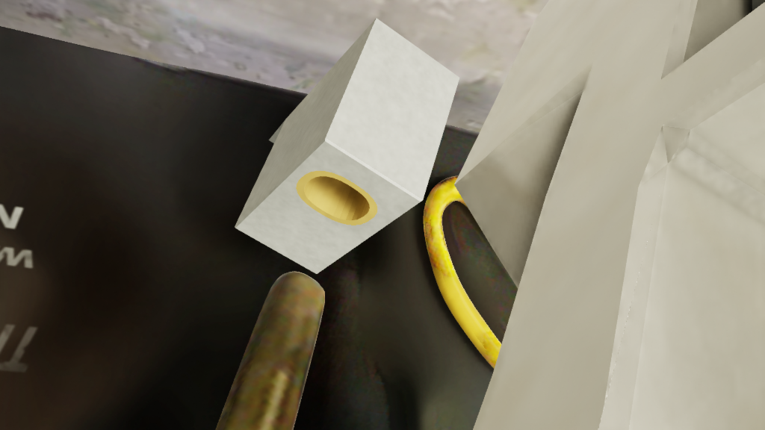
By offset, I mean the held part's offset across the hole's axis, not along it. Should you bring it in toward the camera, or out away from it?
Out away from it
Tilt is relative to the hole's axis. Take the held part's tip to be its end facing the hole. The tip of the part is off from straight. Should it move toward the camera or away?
toward
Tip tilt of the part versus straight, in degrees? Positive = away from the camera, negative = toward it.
+14°
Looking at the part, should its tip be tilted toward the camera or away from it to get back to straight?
toward
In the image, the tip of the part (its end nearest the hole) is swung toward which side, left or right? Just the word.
left
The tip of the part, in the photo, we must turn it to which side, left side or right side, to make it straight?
right
